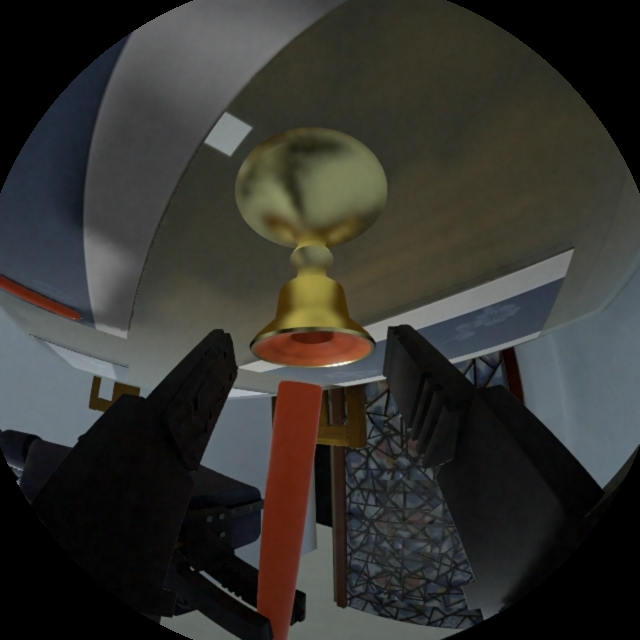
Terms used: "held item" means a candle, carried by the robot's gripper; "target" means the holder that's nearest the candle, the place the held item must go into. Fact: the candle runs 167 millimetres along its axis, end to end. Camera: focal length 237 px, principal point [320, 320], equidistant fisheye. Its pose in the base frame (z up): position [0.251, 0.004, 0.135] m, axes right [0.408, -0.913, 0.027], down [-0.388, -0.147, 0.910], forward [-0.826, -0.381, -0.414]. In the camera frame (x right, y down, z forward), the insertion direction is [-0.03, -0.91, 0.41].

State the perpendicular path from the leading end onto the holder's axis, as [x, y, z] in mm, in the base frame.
[-0.3, -3.6, 0.0]
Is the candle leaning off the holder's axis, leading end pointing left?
no
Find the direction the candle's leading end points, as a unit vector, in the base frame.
[0.12, -0.10, -0.99]
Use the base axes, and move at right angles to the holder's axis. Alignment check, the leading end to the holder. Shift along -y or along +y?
-y
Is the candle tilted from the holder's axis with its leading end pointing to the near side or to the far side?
near side
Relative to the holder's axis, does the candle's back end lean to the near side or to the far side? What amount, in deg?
far side, 4°
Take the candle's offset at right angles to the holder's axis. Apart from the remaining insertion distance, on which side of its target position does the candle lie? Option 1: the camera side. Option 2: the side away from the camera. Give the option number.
1
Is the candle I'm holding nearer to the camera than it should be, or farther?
It's nearer than it should be.
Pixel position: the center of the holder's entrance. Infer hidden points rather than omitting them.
[312, 353]
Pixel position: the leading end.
[301, 383]
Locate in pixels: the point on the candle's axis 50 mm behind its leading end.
[280, 549]
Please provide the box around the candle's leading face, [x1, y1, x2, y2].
[279, 380, 323, 387]
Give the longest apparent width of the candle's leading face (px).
44 px
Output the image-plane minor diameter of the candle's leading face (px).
3 px
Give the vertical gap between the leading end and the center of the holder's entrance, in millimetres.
9 mm
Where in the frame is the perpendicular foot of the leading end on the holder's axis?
[313, 384]
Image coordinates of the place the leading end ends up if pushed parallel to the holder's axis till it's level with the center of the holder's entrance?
[300, 352]
